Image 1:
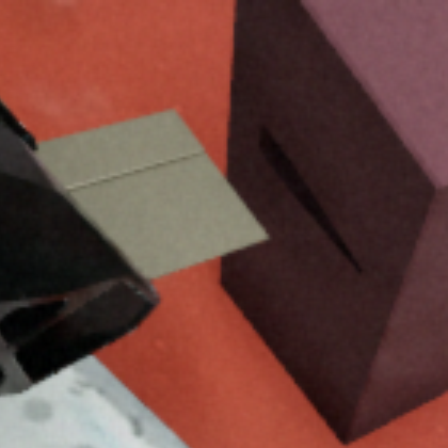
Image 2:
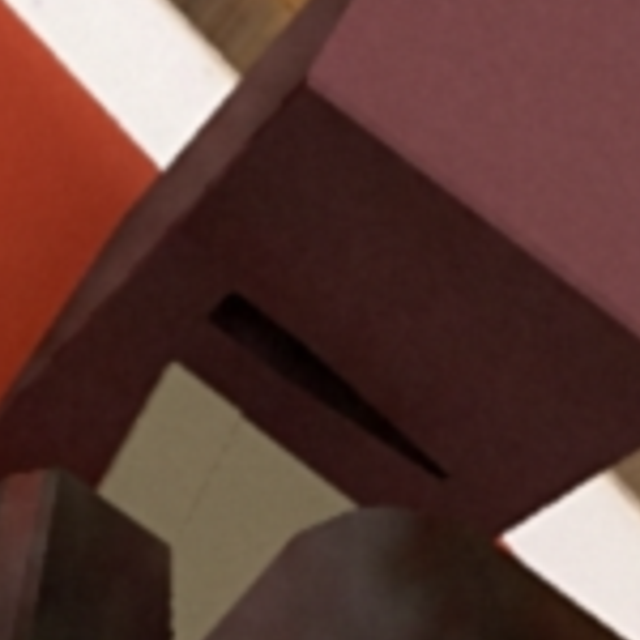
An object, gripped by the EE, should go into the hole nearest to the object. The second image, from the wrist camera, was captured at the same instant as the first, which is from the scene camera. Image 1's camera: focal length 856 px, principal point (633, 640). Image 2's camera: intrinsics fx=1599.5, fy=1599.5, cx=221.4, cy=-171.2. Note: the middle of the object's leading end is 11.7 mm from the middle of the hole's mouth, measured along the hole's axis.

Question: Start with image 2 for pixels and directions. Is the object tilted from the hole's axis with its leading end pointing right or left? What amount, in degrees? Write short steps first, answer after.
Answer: Leading end at (274, 443)
10 mm back along its center line: (221, 556)
If it were straight, that would be at (220, 556)
The difference has a component of 0.6 px right
At about 14.74 px/mm, that's 0.6 / 14.74 = 0.0 mm
Its rear end leans asin(0.0 / 10) = 0° that way
=> 0°
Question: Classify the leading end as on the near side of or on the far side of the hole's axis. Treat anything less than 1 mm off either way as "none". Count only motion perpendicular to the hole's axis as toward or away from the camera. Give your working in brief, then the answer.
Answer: Image 2: leading end at (274, 443), hole at (331, 390)
Image 1: leading end at (222, 175), hole at (311, 204)
Let g be the gap along the axis, d the offset away from image 2's camera, and s the offset to the right in image 2
s ≈ -2.2 mm
In image 2 it looks 5.3 mm out along the axis: 0.8 g + 0.6 d + 0.01 s = 5.3
In image 1 it looks -6.5 mm across the axis (down is positive): 0.71 d + 0.7 s = -6.5
Solving: g = 11.9 mm, d = -7.0 mm
=> Near side
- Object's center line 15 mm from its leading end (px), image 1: (111, 208)
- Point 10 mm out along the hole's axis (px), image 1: (249, 226)
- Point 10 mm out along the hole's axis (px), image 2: (286, 488)
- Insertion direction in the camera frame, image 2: [0.40, -0.49, 0.78]
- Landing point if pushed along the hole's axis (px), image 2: (329, 329)
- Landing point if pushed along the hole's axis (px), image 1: (299, 151)
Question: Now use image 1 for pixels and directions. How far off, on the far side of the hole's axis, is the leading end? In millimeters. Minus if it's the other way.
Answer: -3.1
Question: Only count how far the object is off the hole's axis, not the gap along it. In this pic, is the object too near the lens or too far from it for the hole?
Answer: Too near
